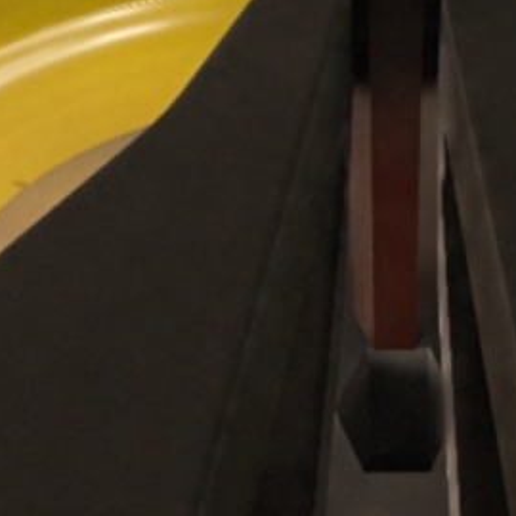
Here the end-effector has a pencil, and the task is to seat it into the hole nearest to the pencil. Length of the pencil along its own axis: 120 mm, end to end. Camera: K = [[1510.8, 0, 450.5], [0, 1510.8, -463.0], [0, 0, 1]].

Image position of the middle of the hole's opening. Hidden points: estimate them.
[397, 408]
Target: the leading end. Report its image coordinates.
[395, 314]
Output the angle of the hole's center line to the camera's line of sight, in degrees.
22.5 degrees
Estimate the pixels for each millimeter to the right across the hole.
10.6
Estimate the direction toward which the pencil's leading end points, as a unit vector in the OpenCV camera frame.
[-0.03, 0.78, 0.62]
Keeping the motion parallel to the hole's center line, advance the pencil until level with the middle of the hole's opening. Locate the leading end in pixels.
[395, 353]
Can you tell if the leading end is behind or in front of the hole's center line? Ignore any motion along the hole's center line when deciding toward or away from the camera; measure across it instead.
behind
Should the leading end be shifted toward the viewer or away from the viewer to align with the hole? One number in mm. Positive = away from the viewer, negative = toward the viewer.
-5.0
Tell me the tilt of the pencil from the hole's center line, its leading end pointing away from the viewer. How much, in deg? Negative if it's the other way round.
1.0
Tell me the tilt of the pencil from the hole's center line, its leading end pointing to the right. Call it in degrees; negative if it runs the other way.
-0.7
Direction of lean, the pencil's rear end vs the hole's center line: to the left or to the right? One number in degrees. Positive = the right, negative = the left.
0.7
